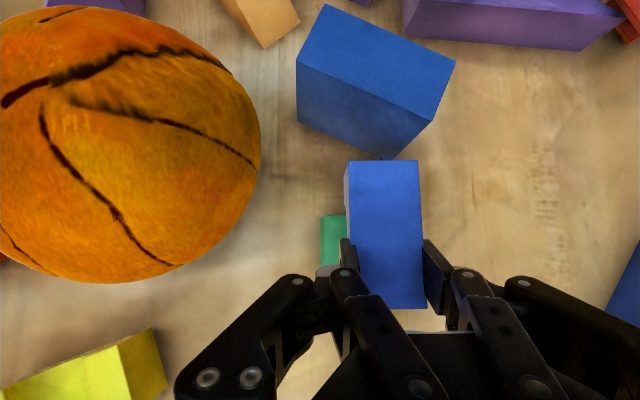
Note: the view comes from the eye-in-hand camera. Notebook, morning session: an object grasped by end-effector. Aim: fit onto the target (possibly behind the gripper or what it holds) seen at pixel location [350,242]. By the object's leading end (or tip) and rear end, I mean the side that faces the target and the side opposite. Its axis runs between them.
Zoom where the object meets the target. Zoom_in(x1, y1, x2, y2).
zoom_in(300, 140, 490, 330)
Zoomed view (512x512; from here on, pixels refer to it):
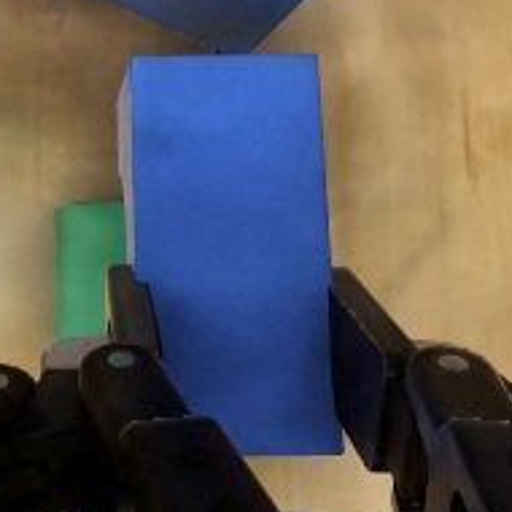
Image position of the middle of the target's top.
(135, 275)
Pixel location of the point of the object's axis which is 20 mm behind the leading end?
(215, 252)
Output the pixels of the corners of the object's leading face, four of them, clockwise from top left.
(116, 100), (269, 97), (287, 422), (125, 424)
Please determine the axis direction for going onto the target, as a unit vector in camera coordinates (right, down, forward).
[-0.06, 0.16, 0.99]
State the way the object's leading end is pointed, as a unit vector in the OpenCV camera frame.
[0.00, 0.15, 0.99]
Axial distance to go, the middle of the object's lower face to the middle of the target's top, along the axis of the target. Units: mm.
Can't tell exactly when looking along the axis: roughly 0 to 14 mm. A look from the side would settle it.
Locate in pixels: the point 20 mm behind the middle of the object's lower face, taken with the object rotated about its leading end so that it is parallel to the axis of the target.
(221, 251)
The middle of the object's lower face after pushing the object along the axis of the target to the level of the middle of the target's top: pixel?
(195, 257)
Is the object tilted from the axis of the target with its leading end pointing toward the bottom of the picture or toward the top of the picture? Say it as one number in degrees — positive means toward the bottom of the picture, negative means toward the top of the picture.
0
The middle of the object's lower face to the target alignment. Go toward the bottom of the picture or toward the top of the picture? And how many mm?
4 mm down
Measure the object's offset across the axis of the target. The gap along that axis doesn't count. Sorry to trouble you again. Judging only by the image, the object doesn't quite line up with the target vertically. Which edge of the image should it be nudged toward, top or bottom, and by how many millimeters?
Bottom, 4 mm
